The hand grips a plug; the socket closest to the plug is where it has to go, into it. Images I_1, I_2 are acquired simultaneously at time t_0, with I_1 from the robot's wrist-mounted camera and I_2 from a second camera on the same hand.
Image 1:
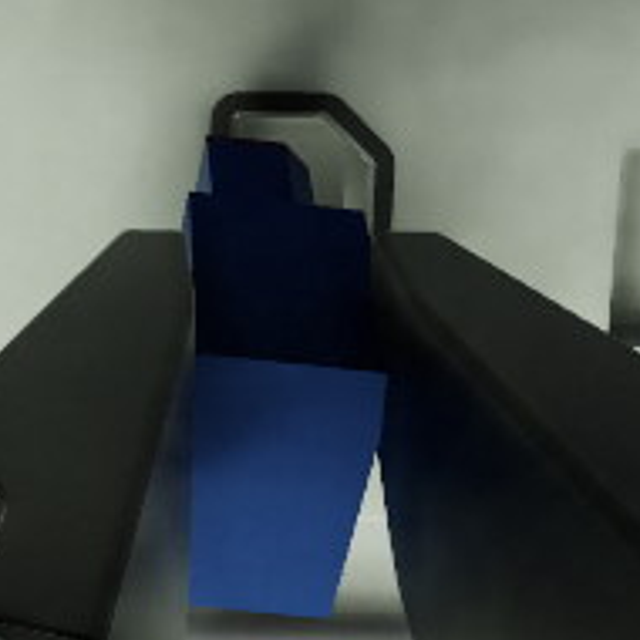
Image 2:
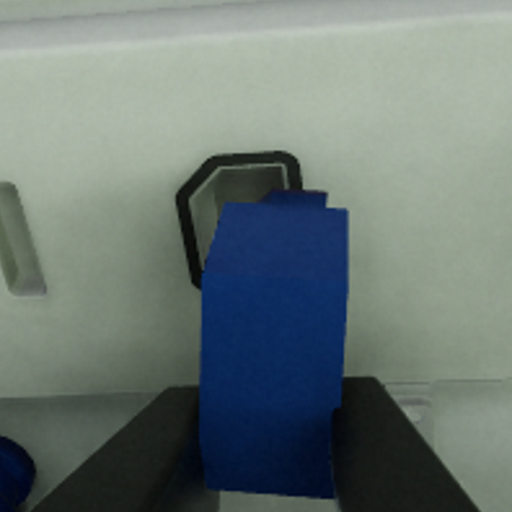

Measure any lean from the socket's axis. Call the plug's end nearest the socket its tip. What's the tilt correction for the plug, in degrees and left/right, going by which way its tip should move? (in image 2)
2° left
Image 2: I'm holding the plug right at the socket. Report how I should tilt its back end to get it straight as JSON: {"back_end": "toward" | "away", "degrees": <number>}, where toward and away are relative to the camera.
{"back_end": "away", "degrees": 15}
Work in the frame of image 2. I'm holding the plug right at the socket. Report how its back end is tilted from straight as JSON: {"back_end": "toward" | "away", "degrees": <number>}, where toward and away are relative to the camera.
{"back_end": "toward", "degrees": 15}
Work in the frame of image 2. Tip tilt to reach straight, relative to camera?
15° toward the camera.
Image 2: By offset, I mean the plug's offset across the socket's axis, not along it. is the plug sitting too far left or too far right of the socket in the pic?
too far right
